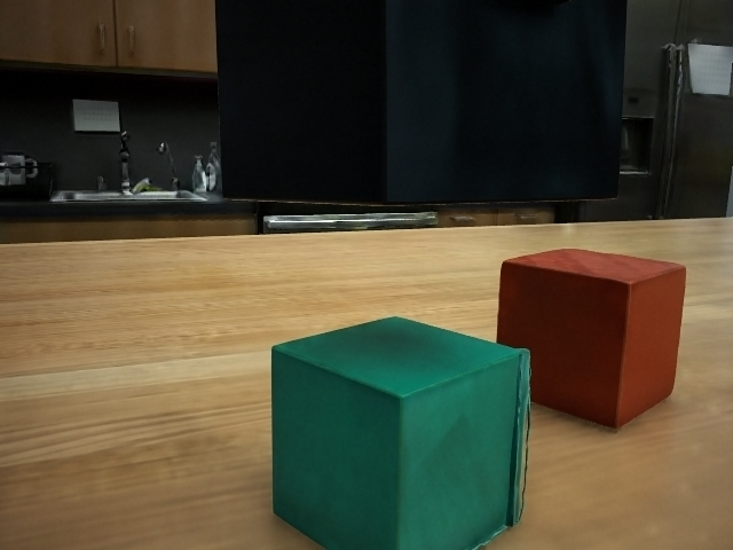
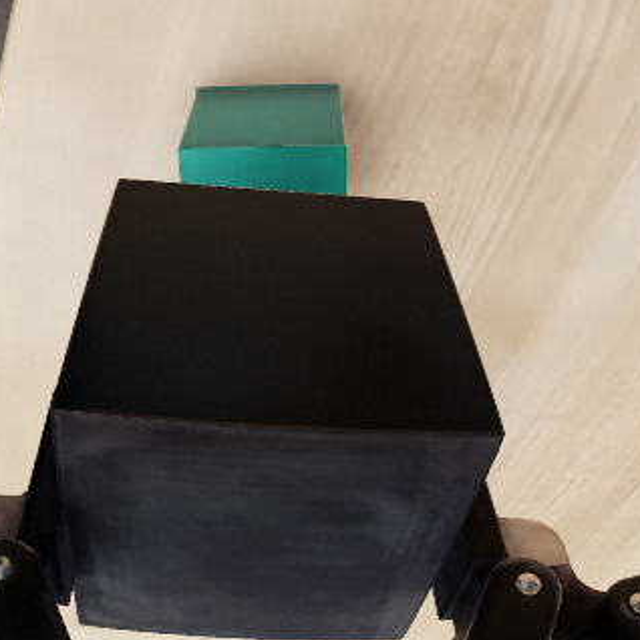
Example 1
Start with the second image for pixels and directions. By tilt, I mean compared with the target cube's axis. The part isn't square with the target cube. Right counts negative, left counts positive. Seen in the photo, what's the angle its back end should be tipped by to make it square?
3.8°
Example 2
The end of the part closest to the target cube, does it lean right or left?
It leans left.
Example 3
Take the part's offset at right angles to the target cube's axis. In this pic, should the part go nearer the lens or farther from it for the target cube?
Nearer
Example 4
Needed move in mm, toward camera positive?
2.4 mm
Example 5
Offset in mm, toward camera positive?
-2.4 mm
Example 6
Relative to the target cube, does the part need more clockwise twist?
No.
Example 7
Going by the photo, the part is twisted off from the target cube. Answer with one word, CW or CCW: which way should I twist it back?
CCW
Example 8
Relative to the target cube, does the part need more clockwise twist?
No.
